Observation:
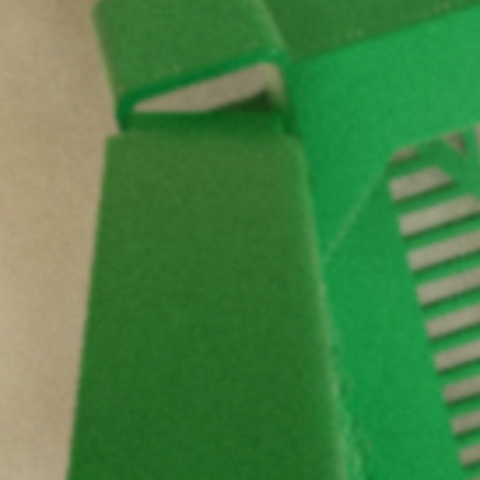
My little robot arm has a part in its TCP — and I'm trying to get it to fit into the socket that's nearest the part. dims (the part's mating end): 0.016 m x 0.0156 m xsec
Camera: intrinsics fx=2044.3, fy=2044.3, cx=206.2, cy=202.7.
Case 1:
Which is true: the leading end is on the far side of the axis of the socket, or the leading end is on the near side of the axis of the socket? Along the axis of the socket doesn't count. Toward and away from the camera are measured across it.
far side
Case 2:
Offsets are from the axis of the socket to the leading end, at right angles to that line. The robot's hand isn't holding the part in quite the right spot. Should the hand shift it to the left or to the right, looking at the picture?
It should shift it to the right.
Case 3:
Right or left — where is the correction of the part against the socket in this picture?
Right
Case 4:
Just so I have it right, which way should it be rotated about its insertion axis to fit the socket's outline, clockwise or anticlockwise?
Anticlockwise
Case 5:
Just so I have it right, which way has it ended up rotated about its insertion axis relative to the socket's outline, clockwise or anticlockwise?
Clockwise
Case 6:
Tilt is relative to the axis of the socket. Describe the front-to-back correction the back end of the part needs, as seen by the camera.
Leaning away from the camera
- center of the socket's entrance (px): (222, 150)
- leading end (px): (207, 182)
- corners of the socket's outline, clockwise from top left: (126, 106), (277, 58), (315, 191), (169, 238)
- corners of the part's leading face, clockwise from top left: (129, 111), (283, 109), (282, 250), (132, 252)
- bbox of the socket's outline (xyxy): [126, 58, 315, 238]
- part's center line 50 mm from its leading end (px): (209, 414)
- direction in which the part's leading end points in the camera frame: [0.00, -0.38, 0.92]
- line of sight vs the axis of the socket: 28 degrees
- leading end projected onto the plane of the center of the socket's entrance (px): (203, 171)
